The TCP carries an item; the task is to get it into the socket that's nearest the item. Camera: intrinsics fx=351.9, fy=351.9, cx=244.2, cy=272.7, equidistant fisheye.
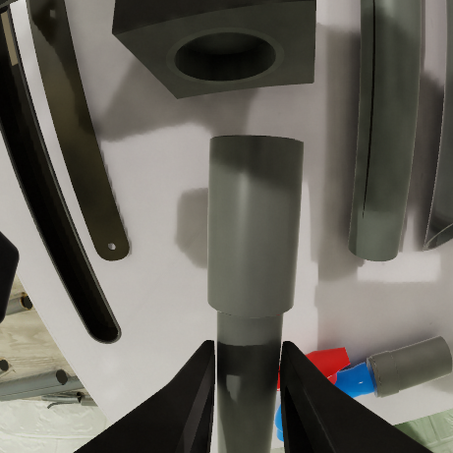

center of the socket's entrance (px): [225, 59]
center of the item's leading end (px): [256, 140]
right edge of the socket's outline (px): [276, 57]
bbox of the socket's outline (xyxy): [174, 32, 275, 81]
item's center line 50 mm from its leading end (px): [250, 306]
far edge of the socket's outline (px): [228, 80]
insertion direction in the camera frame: [-0.06, -0.99, -0.08]
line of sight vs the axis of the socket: 60.0°
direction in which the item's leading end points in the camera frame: [0.03, -0.96, -0.28]
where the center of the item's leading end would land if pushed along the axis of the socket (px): [251, 57]
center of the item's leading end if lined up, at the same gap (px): [229, 141]
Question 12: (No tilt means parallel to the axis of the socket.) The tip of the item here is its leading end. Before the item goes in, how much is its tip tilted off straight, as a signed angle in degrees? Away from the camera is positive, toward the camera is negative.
-11.6°
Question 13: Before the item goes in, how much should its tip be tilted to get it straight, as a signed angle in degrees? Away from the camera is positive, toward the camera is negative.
+11.6°
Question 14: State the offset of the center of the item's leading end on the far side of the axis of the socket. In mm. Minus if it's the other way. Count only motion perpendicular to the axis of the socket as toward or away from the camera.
0
